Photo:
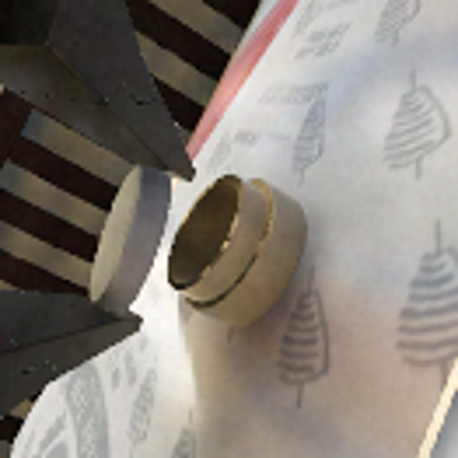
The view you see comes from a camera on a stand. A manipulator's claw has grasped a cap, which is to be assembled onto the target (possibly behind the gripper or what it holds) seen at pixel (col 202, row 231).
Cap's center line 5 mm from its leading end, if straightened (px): (126, 234)
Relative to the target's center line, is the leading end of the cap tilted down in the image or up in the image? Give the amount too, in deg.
8° up
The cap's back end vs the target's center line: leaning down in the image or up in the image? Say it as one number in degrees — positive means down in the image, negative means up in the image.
8
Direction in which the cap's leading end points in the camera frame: [0.93, 0.32, 0.18]
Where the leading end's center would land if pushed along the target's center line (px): (175, 259)
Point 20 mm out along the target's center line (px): (136, 196)
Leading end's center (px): (142, 243)
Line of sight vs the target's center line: 67°
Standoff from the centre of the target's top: 10.5 mm
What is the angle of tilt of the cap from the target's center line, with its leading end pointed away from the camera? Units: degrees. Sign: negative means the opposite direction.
-6
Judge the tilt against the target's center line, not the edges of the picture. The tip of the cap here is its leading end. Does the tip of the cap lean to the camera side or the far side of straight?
It leans to the camera side, by 6°.
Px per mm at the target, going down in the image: 3.8
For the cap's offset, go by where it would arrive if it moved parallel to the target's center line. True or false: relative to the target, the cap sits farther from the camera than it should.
True
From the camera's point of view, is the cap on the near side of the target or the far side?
The far side.
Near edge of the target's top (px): (229, 242)
